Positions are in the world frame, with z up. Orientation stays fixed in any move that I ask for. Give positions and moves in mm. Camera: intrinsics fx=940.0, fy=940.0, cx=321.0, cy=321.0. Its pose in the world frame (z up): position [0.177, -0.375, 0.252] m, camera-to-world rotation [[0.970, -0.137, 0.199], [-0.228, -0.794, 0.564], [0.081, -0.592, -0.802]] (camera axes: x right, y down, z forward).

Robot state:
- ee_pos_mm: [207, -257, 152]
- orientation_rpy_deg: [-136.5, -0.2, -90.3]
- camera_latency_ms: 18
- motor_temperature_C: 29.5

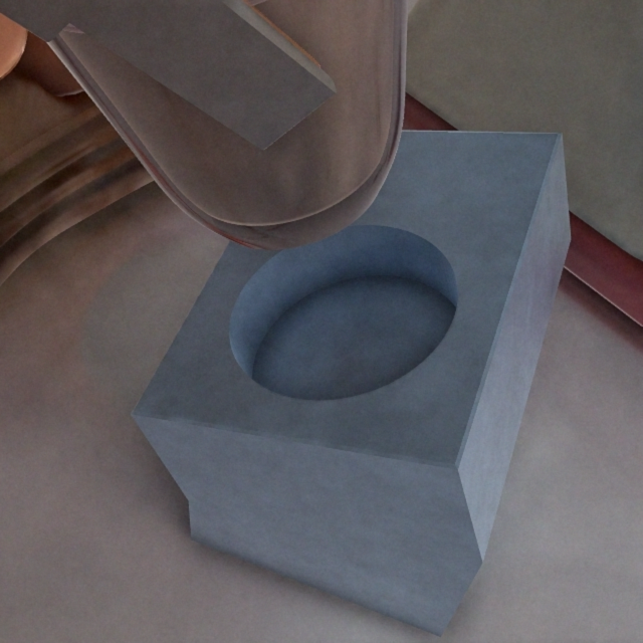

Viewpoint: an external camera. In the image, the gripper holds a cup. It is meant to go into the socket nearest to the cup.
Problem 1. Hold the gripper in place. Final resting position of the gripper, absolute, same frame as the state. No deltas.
[207, -257, 152]
